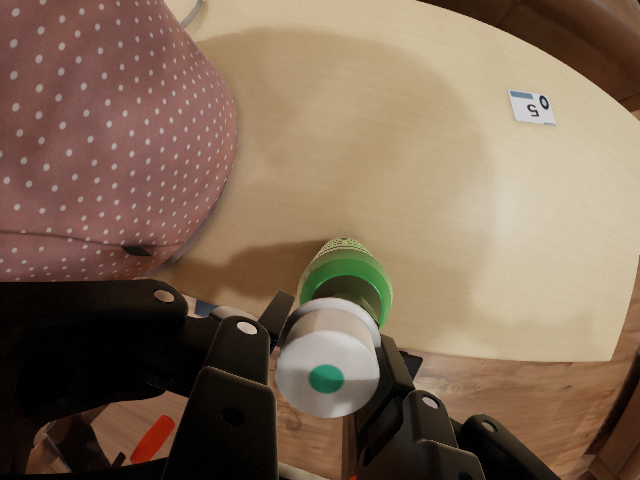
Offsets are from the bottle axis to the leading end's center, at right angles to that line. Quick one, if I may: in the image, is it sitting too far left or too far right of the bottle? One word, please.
left

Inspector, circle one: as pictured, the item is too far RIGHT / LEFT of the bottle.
Left

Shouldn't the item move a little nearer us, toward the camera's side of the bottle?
No

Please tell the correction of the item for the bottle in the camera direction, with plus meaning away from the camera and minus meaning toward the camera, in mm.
+4 mm

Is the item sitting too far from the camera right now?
No
